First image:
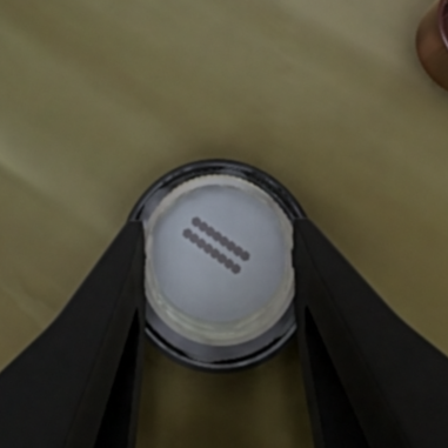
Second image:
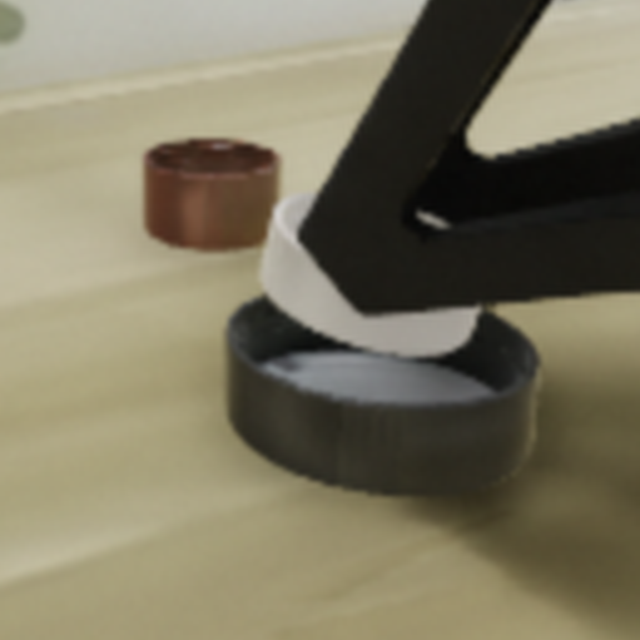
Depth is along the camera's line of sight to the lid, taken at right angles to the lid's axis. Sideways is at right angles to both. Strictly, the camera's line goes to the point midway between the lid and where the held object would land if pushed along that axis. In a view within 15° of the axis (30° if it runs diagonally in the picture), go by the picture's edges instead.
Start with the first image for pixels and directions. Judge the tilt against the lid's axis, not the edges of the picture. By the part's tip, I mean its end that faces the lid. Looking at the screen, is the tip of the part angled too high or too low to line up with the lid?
Too high

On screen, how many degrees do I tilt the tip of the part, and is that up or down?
12°, down

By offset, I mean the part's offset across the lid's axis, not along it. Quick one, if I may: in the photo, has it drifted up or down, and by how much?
Up, 2.1 mm
